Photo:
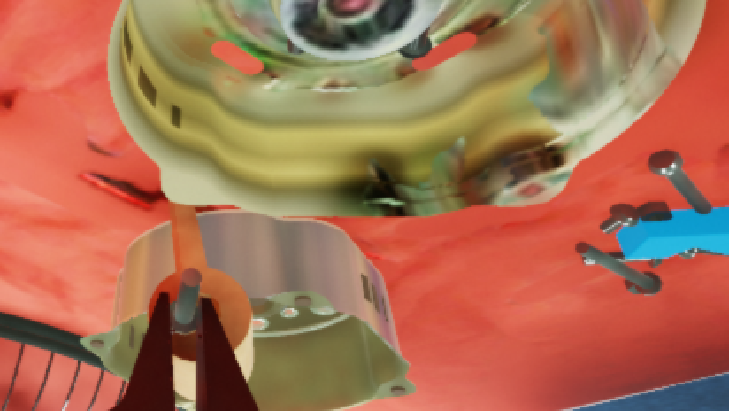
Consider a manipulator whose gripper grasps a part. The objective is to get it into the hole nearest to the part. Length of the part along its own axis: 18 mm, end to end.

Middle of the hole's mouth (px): (198, 312)
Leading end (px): (182, 321)
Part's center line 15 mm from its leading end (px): (190, 284)
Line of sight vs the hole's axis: 26 deg
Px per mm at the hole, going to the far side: 5.0
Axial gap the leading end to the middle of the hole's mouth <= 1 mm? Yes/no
No
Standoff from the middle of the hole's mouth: 4 mm
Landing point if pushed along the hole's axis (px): (184, 330)
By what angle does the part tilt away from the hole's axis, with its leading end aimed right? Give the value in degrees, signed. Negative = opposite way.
-9
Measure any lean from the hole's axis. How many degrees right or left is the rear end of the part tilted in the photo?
9° right.
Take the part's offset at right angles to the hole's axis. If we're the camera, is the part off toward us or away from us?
toward us
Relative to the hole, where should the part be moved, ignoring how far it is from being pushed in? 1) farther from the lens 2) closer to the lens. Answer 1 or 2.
1
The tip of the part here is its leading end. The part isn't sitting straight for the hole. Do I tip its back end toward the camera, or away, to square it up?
Away
